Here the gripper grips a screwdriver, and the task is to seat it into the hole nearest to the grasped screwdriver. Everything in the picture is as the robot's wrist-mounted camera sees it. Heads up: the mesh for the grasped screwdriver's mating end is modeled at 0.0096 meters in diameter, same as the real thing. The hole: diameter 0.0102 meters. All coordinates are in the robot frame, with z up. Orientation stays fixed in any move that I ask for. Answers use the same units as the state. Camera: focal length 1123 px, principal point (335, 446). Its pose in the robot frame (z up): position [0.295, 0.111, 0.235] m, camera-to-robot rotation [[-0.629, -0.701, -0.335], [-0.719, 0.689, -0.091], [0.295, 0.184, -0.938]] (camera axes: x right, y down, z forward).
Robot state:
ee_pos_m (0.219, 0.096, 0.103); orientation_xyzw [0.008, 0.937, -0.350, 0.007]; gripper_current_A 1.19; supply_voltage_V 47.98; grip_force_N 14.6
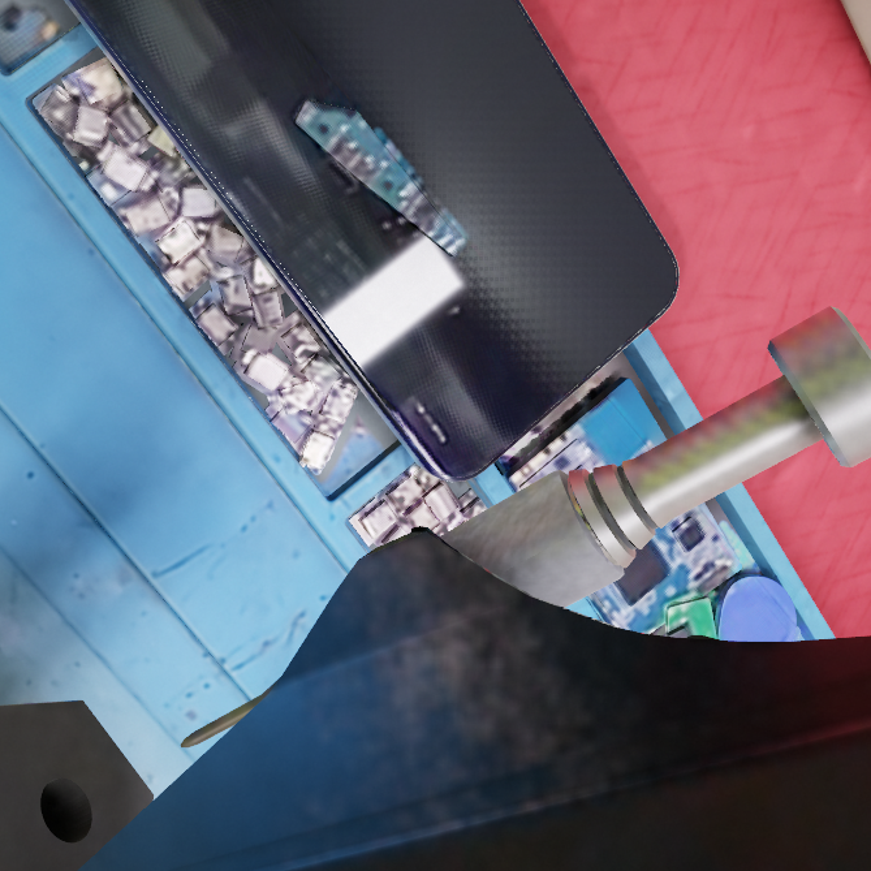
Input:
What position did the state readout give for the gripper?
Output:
(0.219, 0.096, 0.103)
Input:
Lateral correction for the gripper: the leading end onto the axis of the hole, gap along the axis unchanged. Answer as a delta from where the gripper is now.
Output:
(0.002, 0.002, 0.004)
